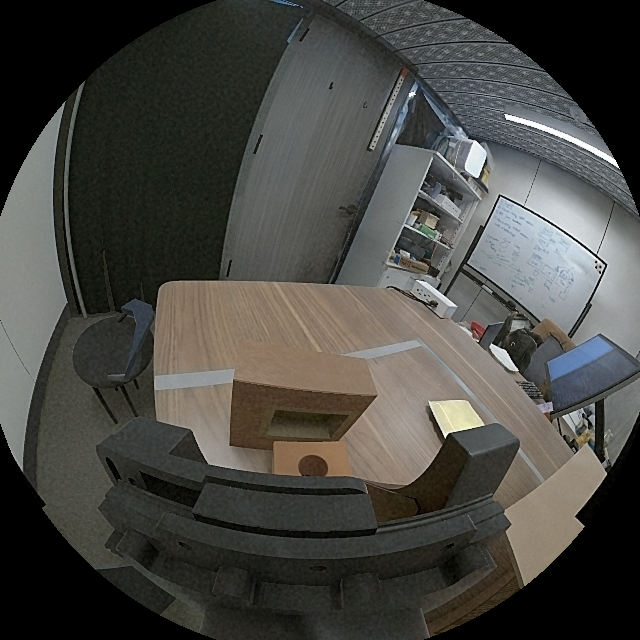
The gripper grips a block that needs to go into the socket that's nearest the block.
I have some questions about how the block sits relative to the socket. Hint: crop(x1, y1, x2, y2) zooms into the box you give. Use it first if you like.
crop(220, 370, 360, 510)
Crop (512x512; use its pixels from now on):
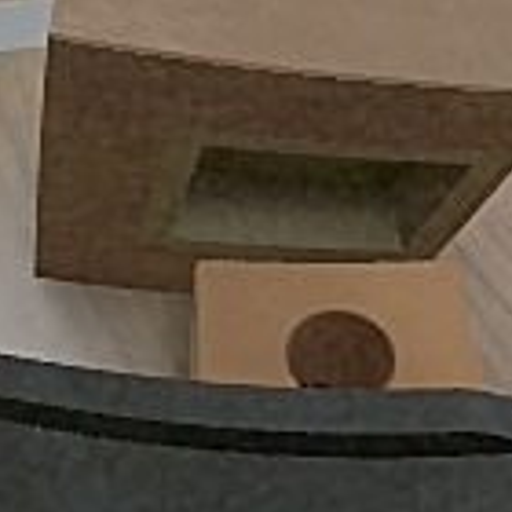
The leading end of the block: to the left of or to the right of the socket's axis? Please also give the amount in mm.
Left, 2.0 mm
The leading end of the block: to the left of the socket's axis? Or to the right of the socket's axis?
Left
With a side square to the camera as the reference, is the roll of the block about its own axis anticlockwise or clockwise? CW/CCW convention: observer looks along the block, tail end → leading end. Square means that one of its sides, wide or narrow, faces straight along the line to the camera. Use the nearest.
Clockwise
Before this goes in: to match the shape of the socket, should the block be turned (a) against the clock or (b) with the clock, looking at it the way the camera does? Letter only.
b
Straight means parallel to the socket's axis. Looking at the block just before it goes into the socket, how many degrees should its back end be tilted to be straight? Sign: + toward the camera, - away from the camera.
-6°
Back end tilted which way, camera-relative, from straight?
Toward the camera.
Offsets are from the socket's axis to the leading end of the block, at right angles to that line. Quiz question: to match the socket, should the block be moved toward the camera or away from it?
Toward it
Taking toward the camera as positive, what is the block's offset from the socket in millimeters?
-18.7 mm
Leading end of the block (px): (316, 305)
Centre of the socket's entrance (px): (315, 206)
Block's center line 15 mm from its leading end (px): (322, 365)
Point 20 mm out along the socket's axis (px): (324, 292)
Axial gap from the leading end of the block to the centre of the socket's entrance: 15.4 mm
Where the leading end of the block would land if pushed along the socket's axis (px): (309, 243)
